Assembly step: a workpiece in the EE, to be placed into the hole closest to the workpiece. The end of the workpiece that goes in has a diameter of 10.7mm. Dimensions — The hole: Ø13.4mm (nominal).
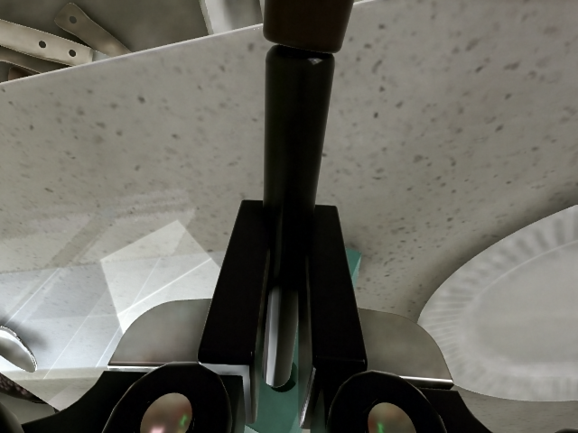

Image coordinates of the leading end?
(275, 373)

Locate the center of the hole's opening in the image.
(282, 374)

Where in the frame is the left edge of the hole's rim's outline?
(265, 376)

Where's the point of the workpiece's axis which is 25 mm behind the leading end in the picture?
(278, 335)

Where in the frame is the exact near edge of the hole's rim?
(283, 392)

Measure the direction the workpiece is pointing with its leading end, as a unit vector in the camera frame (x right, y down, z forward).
[-0.06, 0.80, 0.60]

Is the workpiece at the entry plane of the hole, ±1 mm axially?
no

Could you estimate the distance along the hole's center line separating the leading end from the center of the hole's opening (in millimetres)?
13.8

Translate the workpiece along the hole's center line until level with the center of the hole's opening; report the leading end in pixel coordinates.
(277, 390)

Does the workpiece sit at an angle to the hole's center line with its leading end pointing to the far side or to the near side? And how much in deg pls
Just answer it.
1° to the far side

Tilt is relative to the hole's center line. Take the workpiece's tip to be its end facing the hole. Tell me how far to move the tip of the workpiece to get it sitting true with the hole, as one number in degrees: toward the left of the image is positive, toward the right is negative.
-4°

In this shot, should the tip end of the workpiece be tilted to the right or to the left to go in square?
It should be tilted to the right.

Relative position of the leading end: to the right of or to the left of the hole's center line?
left

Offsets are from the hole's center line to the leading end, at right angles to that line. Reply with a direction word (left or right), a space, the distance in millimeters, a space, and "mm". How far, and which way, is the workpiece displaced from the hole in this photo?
left 2.4 mm

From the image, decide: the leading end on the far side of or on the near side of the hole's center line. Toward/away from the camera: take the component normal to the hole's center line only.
near side

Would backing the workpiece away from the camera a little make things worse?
No
